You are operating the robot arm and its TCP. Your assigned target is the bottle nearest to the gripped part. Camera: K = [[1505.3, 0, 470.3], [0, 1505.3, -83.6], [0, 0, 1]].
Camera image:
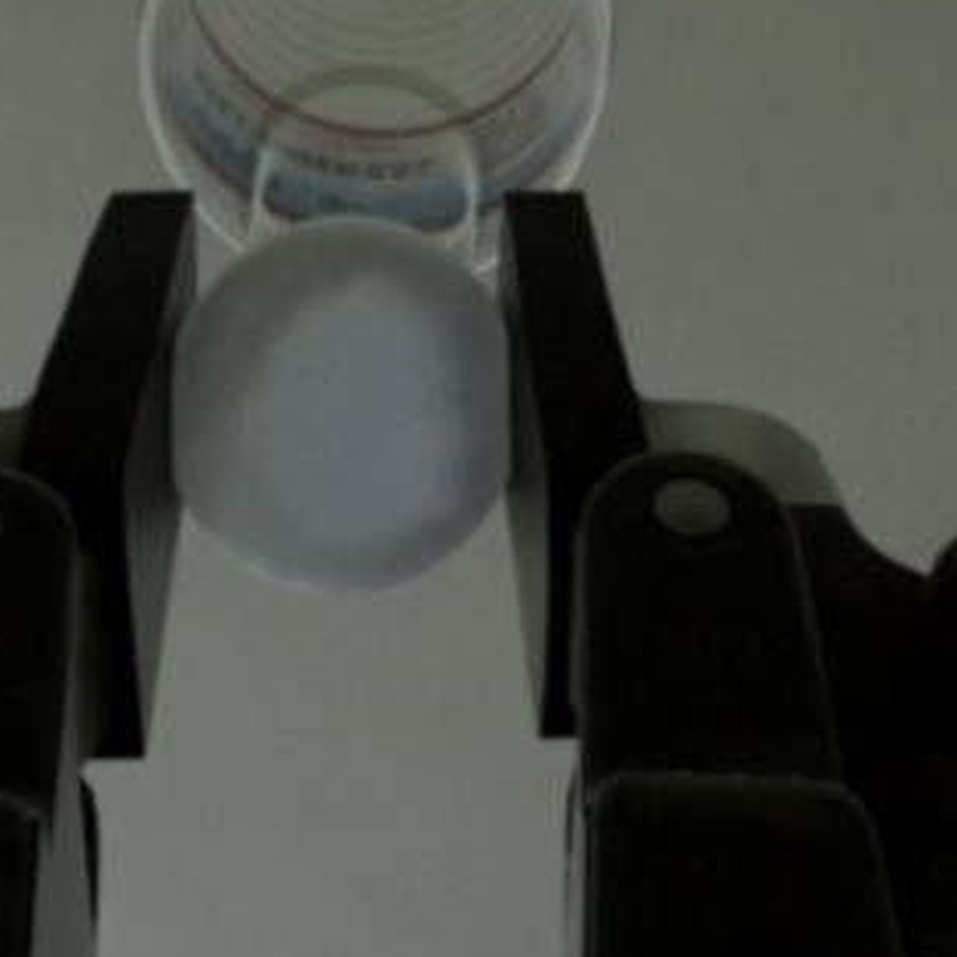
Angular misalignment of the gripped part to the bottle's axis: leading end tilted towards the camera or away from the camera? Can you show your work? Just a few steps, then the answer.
If it were straight, the gripped part would be seen about 35° from end-on
It's seen about 8° from end-on
Its tail end leans 35 - 8 = 27° towards the camera, so its leading end points away from the camera
Answer: Away
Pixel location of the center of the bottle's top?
[363, 236]
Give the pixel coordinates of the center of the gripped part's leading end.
[346, 387]
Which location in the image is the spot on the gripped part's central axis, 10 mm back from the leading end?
[343, 406]
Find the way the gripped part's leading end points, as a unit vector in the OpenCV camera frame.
[-0.06, 0.16, 0.99]
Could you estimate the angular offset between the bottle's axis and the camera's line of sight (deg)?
29
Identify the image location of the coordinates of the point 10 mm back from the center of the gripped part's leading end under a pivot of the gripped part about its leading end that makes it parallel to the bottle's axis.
[341, 465]
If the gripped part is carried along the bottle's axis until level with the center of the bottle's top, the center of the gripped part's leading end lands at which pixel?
[357, 237]
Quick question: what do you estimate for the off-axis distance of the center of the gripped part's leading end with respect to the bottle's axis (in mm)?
0.6
